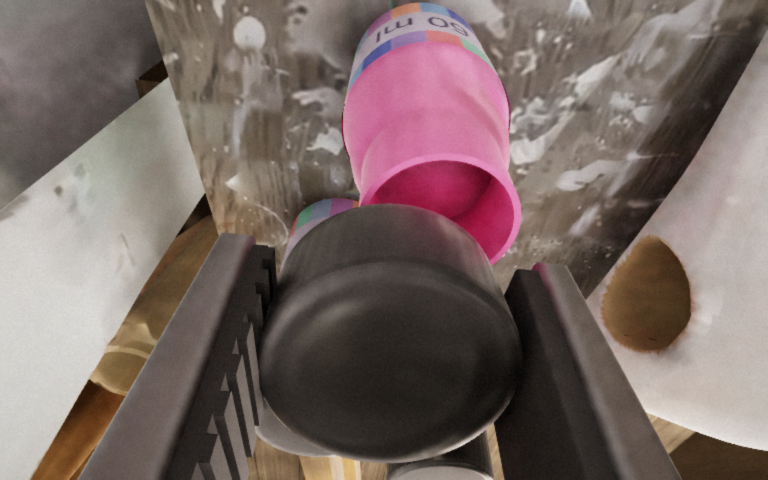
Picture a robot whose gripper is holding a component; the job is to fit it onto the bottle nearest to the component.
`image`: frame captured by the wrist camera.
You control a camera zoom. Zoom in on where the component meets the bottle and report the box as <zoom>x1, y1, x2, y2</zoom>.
<zoom>200, 80, 600, 480</zoom>
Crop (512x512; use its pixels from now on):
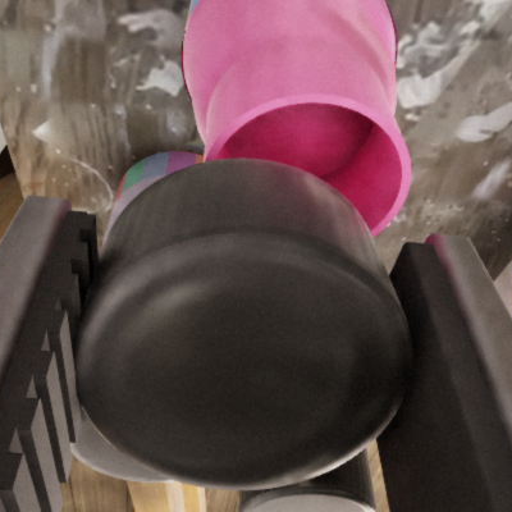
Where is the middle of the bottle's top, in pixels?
(305, 187)
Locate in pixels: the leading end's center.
(239, 284)
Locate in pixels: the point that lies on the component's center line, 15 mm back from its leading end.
(242, 368)
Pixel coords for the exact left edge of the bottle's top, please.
(200, 193)
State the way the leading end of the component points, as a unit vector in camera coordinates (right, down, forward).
[-0.01, -0.46, 0.89]
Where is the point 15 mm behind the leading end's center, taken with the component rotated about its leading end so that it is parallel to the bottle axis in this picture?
(238, 387)
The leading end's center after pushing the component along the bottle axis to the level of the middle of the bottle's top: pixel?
(240, 229)
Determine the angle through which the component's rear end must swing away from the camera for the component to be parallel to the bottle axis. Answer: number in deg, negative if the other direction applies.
11.6
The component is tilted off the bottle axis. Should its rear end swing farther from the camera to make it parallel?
Yes
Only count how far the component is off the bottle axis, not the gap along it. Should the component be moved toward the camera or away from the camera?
toward the camera
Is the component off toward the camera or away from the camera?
away from the camera
